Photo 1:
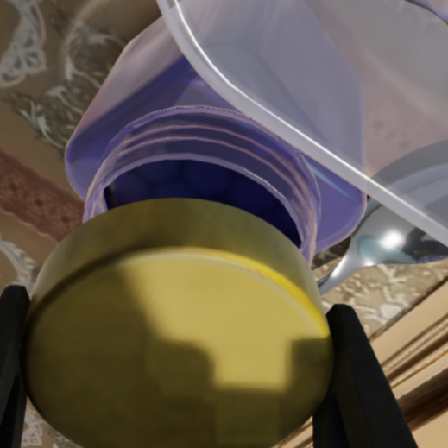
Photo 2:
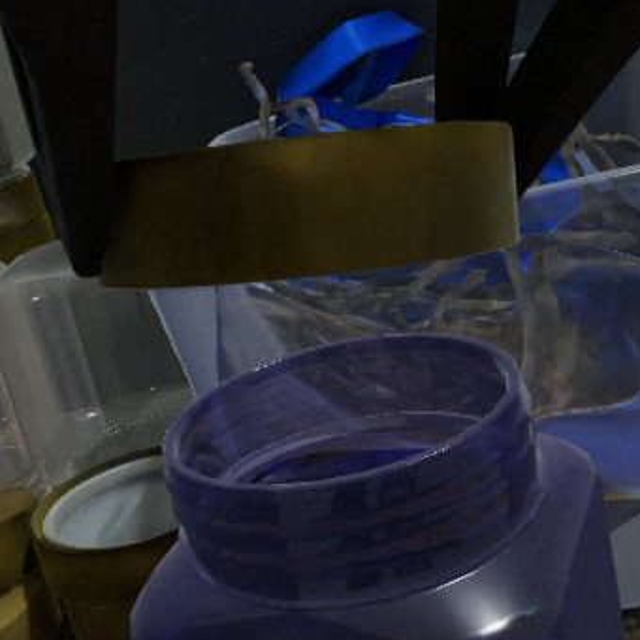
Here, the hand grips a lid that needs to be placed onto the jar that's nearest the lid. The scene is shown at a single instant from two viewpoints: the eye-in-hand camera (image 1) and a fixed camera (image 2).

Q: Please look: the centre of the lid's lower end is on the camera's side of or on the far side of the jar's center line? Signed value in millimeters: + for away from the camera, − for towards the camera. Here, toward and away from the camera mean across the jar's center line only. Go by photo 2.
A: 0.4
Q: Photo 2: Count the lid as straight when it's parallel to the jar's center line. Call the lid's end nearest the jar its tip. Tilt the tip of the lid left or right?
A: Right
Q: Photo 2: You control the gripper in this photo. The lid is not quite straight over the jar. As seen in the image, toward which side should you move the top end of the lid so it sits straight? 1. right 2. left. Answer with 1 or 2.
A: 2
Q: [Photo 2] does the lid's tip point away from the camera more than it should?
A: no
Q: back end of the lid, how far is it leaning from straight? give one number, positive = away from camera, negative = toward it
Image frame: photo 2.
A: +10.9°
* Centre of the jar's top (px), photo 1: (193, 250)
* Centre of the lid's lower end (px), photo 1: (176, 318)
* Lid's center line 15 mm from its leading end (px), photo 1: (176, 374)
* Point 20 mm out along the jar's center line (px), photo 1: (174, 316)
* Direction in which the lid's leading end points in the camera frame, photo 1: [0.00, -0.57, 0.82]
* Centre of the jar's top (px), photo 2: (335, 400)
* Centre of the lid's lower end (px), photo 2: (305, 262)
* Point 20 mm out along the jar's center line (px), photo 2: (304, 269)
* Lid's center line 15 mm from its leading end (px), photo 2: (294, 152)
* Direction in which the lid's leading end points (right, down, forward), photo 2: [0.11, 0.98, 0.14]
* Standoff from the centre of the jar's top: 20.8 mm
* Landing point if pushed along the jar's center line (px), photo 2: (337, 399)
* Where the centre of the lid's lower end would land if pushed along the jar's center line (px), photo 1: (195, 249)
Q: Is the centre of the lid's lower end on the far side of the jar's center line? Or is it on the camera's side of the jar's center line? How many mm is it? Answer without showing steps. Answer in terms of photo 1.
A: Camera's side, 0.3 mm
